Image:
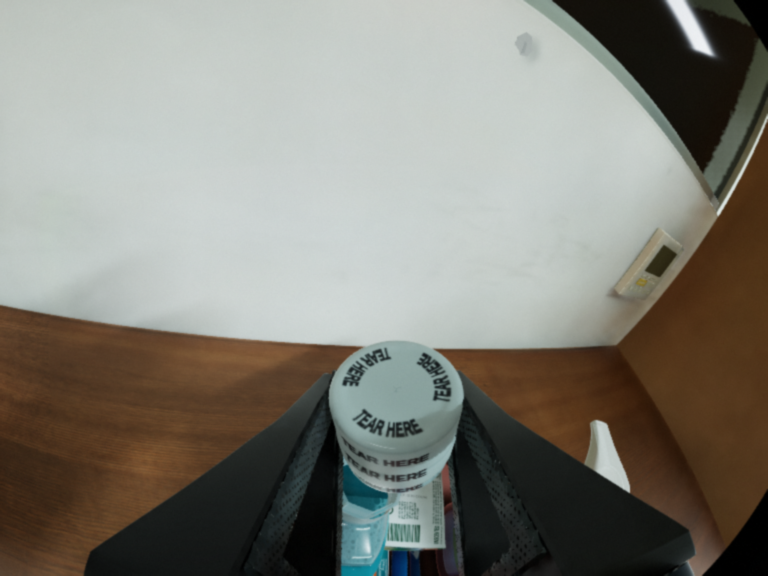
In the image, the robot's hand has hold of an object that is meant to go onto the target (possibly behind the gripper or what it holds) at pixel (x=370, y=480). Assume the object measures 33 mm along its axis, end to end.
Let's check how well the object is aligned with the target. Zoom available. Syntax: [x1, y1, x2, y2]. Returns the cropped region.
[270, 340, 500, 570]
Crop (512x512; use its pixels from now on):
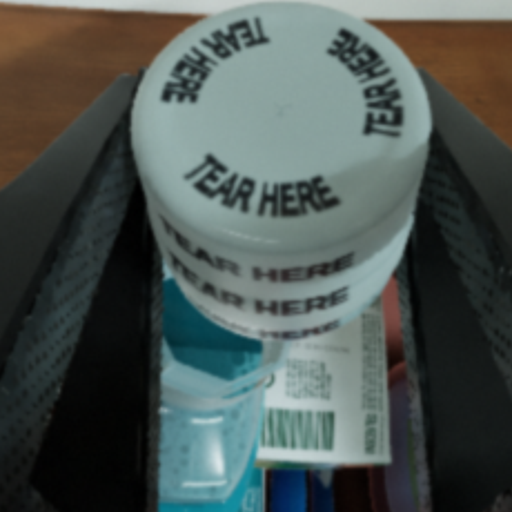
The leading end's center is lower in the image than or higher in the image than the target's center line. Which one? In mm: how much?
4.1 mm higher
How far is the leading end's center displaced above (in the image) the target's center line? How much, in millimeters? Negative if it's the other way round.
4.1
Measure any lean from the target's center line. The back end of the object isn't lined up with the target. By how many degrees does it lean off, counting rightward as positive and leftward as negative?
-22°
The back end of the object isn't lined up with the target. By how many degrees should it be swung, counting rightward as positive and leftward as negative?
+22°
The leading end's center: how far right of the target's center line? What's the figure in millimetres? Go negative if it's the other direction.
0.3
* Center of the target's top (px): (223, 313)
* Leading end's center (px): (282, 234)
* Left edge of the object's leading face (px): (166, 234)
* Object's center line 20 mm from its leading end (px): (281, 166)
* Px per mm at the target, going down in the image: 5.6
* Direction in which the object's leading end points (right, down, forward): [0.04, 0.77, 0.63]
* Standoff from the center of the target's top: 24.7 mm
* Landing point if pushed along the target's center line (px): (225, 290)
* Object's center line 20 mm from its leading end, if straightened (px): (345, 168)
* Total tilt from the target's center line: 22 deg
